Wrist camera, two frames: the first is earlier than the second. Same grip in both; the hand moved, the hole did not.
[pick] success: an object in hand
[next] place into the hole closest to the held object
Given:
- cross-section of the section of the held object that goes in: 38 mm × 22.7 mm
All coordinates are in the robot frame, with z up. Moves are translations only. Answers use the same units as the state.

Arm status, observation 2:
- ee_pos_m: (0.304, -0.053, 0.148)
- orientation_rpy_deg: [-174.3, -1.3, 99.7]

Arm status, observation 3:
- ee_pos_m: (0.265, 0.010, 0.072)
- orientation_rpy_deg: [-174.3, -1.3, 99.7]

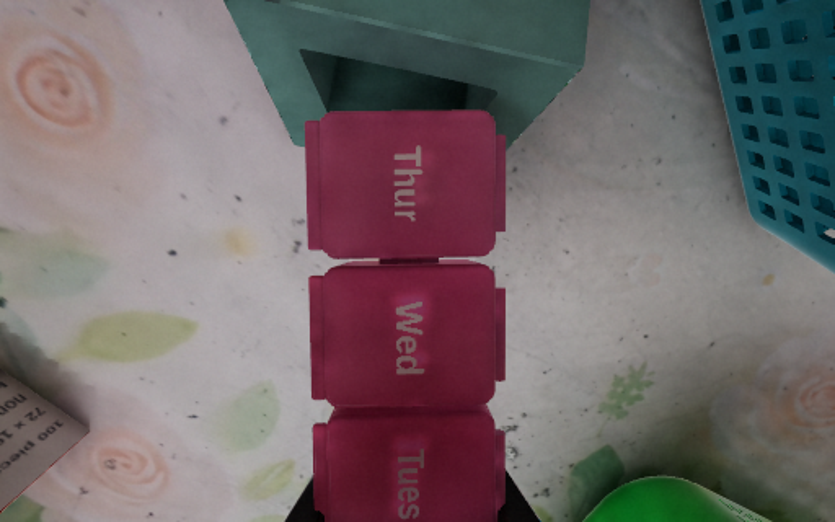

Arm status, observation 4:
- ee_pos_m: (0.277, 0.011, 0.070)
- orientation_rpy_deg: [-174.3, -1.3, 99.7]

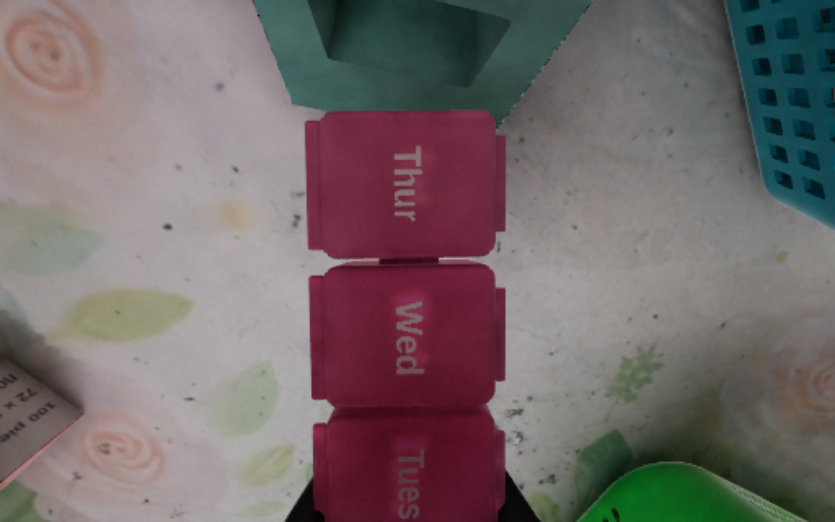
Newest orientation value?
[-174.3, -1.3, 99.7]

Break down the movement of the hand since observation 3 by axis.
(0.012, 0.001, -0.002)
